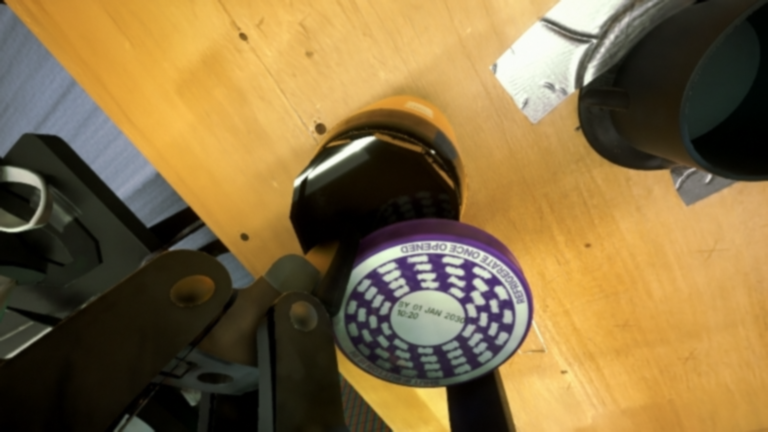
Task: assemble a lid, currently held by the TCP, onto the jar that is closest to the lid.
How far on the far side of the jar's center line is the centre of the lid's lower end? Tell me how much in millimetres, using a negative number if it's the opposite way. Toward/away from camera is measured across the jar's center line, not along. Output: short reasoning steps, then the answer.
Leading end at (425, 304), jar at (371, 226)
Gap along the axis ≈ 9.1 mm
Pushed straight on, it lands at (426, 287)
Its miss has a component of 49.5 px to the far side
Scale that way ≈ 2.32 px/mm
Offset = 49.5 / 2.32 = 21.3 mm
Answer: 21.3
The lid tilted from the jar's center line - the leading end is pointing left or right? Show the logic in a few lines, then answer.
Leading end at (425, 304)
10 mm back along its center line: (428, 326)
If it were straight, that would be at (424, 325)
The difference has a component of 3.7 px right
At about 3.2 px/mm, that's 3.7 / 3.2 = 1.2 mm
Its back end leans asin(1.2 / 10) = 7° that way, so its leading end points left
Answer: Left
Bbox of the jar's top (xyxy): [290, 137, 460, 293]
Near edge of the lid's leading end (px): (447, 218)
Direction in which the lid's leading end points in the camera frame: [0.04, -0.44, 0.90]
